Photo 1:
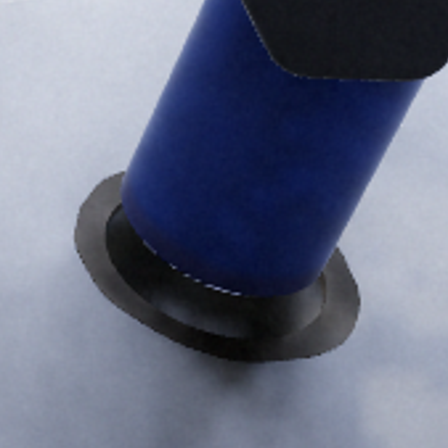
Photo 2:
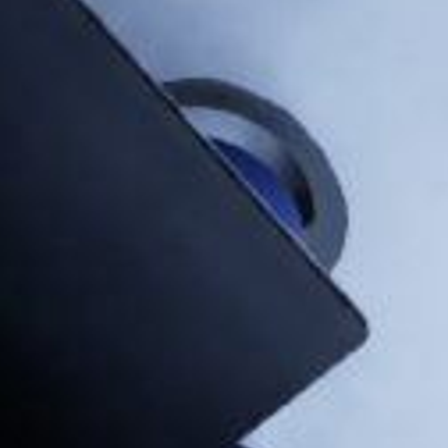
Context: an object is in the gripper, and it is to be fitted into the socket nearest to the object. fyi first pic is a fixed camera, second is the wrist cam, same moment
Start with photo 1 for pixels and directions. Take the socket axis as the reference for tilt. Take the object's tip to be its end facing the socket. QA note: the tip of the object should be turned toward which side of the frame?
Right

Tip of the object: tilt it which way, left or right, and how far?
4° to the right

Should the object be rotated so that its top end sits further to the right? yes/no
no
